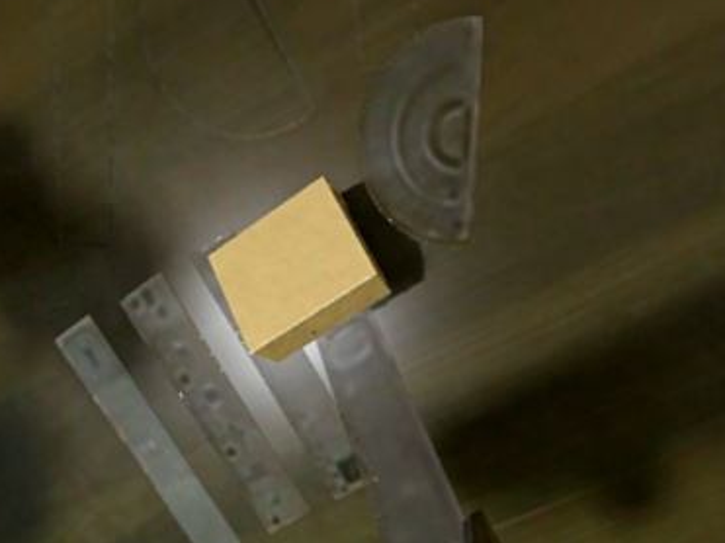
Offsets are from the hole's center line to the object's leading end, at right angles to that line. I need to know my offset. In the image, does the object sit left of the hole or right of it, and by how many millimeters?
Left of it, 2 mm
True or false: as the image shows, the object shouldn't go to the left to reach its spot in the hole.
True
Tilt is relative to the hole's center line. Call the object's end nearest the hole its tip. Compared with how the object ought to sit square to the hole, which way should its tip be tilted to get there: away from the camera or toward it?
Toward it
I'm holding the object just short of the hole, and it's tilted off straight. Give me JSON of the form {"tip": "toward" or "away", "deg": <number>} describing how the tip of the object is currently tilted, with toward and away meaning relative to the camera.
{"tip": "away", "deg": 19}
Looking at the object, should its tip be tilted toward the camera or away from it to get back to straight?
toward
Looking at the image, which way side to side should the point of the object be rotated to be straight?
Left
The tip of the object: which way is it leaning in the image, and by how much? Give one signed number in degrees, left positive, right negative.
-4°
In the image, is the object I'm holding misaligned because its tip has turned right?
Yes
